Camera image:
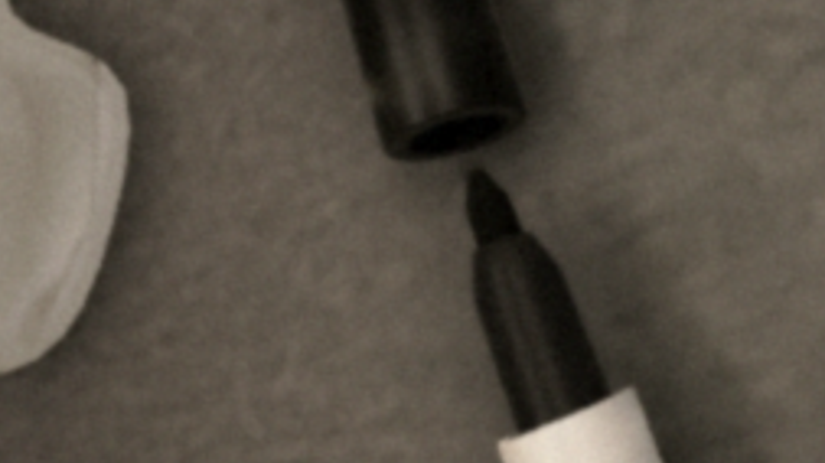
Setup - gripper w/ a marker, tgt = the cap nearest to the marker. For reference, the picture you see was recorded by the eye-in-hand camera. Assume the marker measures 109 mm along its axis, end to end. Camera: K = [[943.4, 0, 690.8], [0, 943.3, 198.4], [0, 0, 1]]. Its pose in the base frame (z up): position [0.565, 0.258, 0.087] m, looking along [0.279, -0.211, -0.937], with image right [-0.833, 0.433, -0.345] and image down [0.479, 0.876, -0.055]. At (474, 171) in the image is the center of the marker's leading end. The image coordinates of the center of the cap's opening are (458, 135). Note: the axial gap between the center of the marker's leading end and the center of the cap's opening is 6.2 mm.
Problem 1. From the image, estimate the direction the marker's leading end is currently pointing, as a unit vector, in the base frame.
[-0.08, -0.99, 0.06]
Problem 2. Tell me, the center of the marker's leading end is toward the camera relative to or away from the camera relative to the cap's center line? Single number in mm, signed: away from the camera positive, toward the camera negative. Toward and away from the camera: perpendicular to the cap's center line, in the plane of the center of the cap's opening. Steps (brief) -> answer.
Leading end at (474, 171), cap at (458, 135)
Gap along the axis ≈ 6.2 mm
Pushed straight in, it lands at (454, 107)
Its miss has a component of 27.5 px toward the camera
Scale that way ≈ 3.17 px/mm
Offset = 27.5 / 3.17 = 8.7 mm
So: -8.7
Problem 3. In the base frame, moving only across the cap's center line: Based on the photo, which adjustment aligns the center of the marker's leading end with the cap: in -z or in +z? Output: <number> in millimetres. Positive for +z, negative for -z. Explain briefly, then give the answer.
Move right ≈ -0.4 mm, along [-0.86, 0.10, -0.50]
Move away from the camera ≈ 8.7 mm, along [0.49, -0.09, -0.87]
z: -0.4 × -0.5 + 8.7 × -0.87 = -7.4 mm
So: -7.4
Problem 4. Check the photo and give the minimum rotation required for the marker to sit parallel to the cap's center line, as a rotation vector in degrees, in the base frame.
[2, 0, -3]
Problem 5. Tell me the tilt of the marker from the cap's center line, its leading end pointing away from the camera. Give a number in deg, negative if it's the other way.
0
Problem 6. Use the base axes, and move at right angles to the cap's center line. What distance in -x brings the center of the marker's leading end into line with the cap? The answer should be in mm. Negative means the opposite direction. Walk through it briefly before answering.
Move right ≈ -0.4 mm, along [-0.86, 0.10, -0.50]
Move away from the camera ≈ 8.7 mm, along [0.49, -0.09, -0.87]
x: -0.4 × -0.86 + 8.7 × 0.49 = 4.6 mm
So: -4.6
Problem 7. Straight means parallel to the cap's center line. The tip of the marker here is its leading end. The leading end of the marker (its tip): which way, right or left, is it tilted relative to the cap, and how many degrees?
Left, 3°
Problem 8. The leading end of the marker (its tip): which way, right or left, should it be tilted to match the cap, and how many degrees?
Right, 3°
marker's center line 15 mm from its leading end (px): (535, 328)
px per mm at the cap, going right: 10.3
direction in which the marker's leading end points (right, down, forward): [-0.38, -0.91, 0.13]
